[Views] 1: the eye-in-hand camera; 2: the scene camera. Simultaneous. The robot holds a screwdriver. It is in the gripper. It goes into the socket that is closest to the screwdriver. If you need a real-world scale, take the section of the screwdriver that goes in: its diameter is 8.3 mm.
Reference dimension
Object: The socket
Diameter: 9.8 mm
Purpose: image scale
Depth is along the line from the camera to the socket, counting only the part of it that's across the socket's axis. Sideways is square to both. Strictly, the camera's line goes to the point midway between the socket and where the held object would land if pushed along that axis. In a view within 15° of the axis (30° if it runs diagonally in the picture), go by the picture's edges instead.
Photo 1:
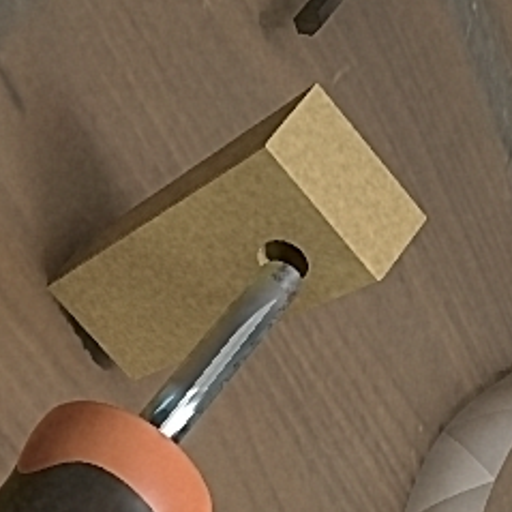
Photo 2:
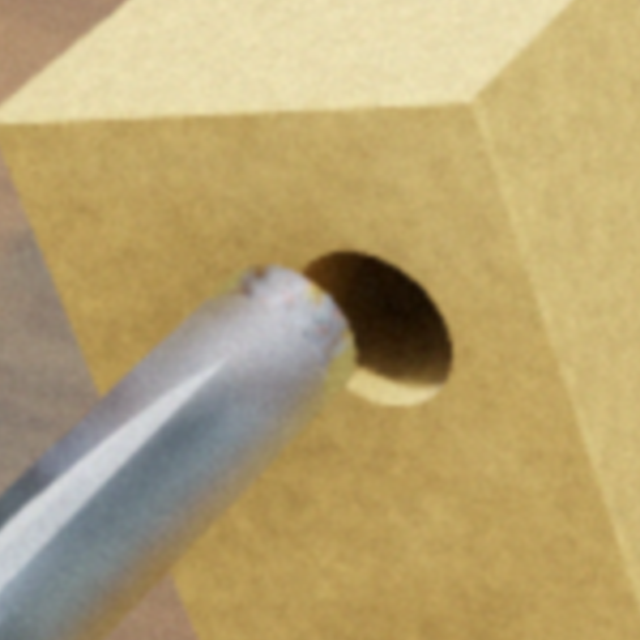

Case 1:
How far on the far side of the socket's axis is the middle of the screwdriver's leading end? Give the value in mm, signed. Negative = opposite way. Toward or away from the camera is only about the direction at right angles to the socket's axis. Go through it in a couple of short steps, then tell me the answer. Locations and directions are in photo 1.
Photo 1: leading end at (280, 279), socket at (282, 261)
Photo 2: leading end at (288, 330), socket at (372, 329)
Let g be the gap along the axis, d the offset away from photo 1's camera, and s the offset to the right in photo 1
s ≈ 1.7 mm
In photo 1 it looks 2.5 mm out along the axis: 0.74 g + 0.68 d = 2.5
In photo 2 it looks -3.1 mm across the axis (right is positive): 0.97 d + 0.25 s = -3.1
Solving: g = 6.7 mm, d = -3.6 mm
So: -3.6
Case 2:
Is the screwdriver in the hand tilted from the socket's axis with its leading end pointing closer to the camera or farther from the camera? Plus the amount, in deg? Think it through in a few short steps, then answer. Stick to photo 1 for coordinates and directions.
If it were straight, the screwdriver would be seen about 48° from end-on
It's seen about 48° from end-on
Its tail end leans 48 - 48 = 0°
So: 0°
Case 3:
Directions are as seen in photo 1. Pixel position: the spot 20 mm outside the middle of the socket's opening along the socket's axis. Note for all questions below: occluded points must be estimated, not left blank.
(226, 332)
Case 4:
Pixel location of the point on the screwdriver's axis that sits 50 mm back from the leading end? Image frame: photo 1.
(125, 469)
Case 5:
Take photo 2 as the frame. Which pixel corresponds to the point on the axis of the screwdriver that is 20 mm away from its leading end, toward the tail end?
(73, 546)
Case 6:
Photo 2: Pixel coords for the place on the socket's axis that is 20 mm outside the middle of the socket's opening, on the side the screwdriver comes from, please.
(174, 533)
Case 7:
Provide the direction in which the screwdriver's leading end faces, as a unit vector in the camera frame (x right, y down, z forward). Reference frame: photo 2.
[0.37, -0.52, 0.77]
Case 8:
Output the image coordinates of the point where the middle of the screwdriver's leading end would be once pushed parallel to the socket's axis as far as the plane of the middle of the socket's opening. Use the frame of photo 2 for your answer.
(353, 265)
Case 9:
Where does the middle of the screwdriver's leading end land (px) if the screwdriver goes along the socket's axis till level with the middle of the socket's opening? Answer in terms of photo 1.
(299, 255)
